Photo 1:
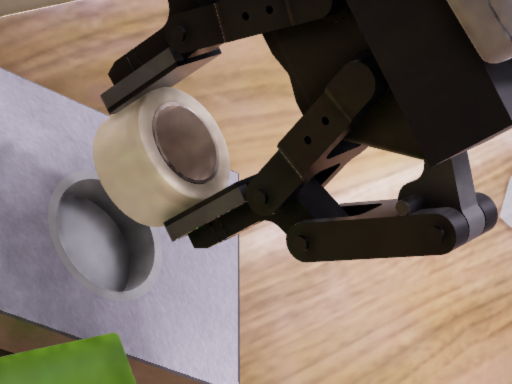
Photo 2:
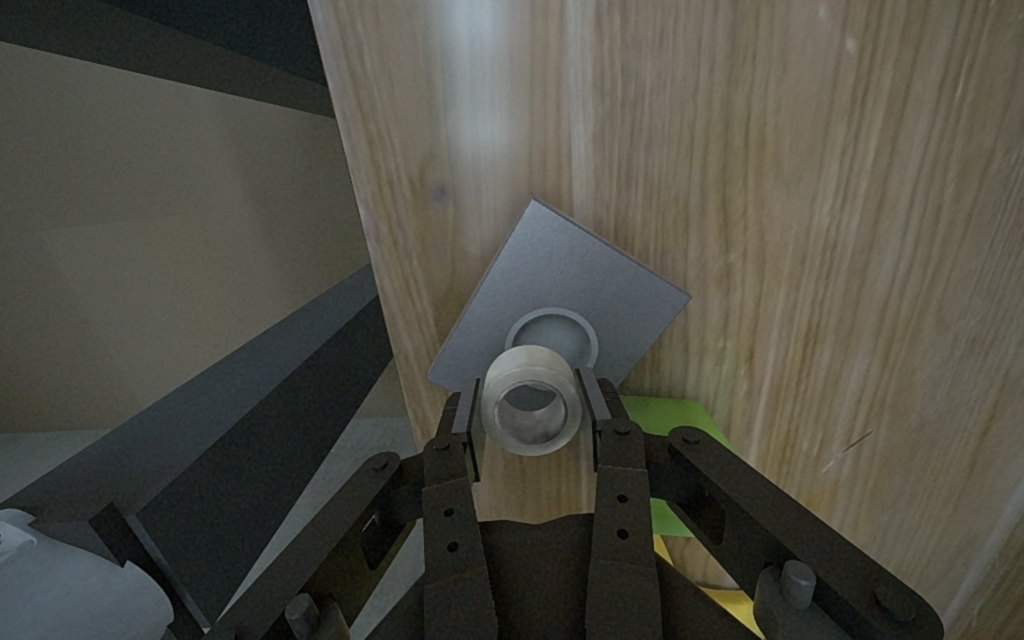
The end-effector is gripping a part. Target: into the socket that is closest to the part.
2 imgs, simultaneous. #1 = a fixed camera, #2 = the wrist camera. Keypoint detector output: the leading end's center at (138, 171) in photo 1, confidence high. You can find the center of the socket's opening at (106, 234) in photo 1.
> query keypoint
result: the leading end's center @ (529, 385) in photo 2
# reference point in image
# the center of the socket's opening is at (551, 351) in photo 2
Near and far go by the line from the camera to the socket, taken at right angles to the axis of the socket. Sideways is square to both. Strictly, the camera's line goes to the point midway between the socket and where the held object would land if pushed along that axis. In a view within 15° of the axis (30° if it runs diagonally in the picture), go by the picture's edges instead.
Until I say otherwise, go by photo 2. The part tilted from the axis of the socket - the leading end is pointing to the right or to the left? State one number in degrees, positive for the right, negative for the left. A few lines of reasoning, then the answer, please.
Leading end at (529, 385)
20 mm back along its center line: (530, 410)
If it were straight, that would be at (530, 413)
The difference has a component of 0.8 px to the right
At about 2.52 px/mm, that's 0.8 / 2.52 = 0.3 mm
Its back end leans asin(0.3 / 20) = 1° that way, so its leading end points to the left
=> -1
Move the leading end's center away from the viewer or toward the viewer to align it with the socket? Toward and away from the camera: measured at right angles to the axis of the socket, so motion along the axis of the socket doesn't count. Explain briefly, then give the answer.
Photo 2: leading end at (529, 385), socket at (551, 351)
Photo 1: leading end at (138, 171), socket at (106, 234)
Let g be the gap along the axis, d the offset away from photo 2's camera, and s the offset to the right in photo 2
s ≈ -11.7 mm
In photo 2 it looks 13.9 mm out along the axis: 0.47 g + 0.88 d + 0.06 s = 13.9
In photo 1 it looks 19.7 mm out along the axis: 0.7 g - 0.7 d - 0.1 s = 19.7
Solving: g = 28.1 mm, d = 1.6 mm
=> Toward
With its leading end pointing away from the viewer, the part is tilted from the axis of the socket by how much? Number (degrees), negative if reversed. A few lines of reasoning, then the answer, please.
If it were straight, the part would be seen about 33° from end-on
It's seen about 28° from end-on
Its back end leans 33 - 28 = 5° toward the viewer, so its leading end points away from the viewer
=> 5
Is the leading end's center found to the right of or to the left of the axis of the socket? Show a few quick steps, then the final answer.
Leading end at (529, 385), socket at (551, 351)
Gap along the axis ≈ 28.0 mm
Pushed straight in, it lands at (528, 355)
Its miss has a component of 22.9 px to the left
Scale that way ≈ 1.95 px/mm
Offset = 22.9 / 1.95 = 11.7 mm
=> Left
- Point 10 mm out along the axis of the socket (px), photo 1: (124, 223)
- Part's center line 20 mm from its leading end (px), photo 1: (180, 146)
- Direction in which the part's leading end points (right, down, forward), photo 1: [-0.71, 0.40, 0.58]
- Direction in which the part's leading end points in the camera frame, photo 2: [0.02, -0.31, 0.95]
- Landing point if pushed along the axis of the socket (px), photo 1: (87, 205)
